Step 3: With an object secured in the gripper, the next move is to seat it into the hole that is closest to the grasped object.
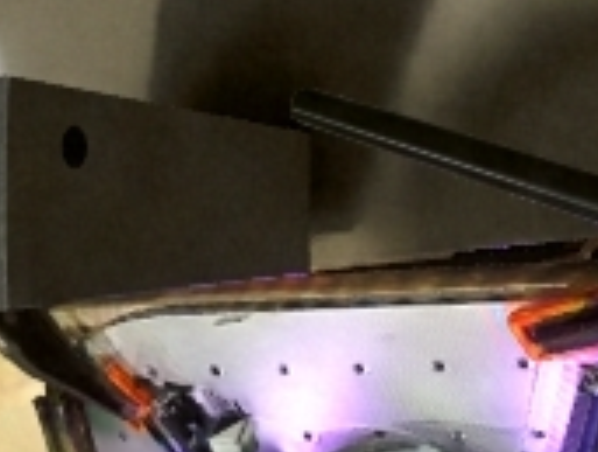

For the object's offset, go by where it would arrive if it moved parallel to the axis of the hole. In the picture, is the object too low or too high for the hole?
It's too high in the picture.

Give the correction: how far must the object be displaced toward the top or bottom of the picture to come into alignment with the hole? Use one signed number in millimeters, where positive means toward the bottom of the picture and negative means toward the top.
+3 mm

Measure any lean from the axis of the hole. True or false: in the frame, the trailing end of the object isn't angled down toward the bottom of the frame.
False

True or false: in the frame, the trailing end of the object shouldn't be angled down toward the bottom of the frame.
True

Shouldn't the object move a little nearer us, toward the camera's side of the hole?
Yes

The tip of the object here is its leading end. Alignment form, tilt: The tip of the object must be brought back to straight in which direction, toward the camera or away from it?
The tip must be brought back 13° toward the camera.
